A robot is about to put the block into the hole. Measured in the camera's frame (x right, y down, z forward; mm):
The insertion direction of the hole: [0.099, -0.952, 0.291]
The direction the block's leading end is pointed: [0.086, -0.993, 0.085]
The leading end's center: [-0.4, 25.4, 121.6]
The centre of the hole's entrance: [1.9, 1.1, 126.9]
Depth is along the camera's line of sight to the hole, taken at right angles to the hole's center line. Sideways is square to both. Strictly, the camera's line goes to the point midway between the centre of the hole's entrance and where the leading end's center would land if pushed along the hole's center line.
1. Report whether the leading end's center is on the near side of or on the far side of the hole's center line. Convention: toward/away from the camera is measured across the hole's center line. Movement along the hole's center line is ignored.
far side
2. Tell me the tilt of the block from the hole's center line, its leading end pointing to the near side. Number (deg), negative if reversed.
+12
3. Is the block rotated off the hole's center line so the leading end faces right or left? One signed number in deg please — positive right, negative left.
-1
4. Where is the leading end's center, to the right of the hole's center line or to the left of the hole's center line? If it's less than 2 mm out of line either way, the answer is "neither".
neither
